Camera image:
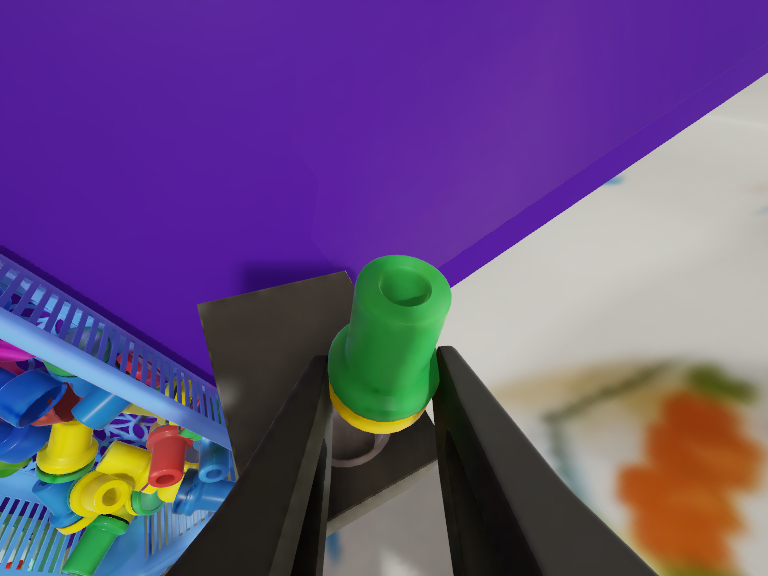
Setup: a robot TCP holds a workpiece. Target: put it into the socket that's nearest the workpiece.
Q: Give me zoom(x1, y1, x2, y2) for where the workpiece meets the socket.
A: zoom(190, 220, 530, 560)
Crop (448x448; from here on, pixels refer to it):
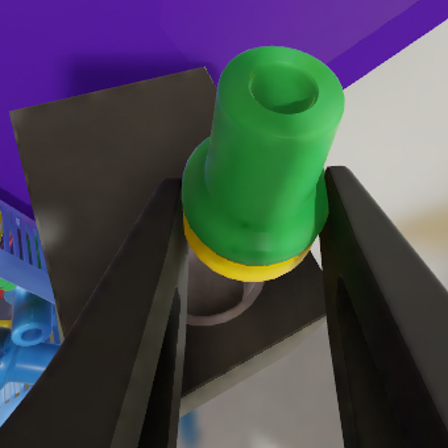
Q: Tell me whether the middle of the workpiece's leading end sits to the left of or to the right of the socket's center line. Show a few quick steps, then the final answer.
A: Leading end at [249, 214], socket at [204, 253]
Gap along the axis ≈ 21.8 mm
Pushed straight in, it lands at [228, 263]
Its miss has a component of 26.0 px to the right
Scale that way ≈ 4.96 px/mm
Offset = 26.0 / 4.96 = 5.2 mm
Answer: right
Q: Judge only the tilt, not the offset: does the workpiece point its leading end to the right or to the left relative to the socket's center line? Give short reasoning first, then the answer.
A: Leading end at [249, 214]
30 mm back along its center line: [281, 93]
If it were straight, that would be at [299, 101]
The difference has a component of 19.4 px to the left
At about 8.4 px/mm, that's 19.4 / 8.4 = 2.3 mm
Its rear end leans asin(2.3 / 30) = 4° that way, so its leading end points to the right
Answer: right
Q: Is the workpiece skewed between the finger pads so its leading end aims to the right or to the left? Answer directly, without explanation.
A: left
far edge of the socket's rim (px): [223, 204]
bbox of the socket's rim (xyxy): [144, 201, 260, 316]
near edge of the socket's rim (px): [180, 312]
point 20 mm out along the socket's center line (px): [218, 208]
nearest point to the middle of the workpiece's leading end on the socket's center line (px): [220, 203]
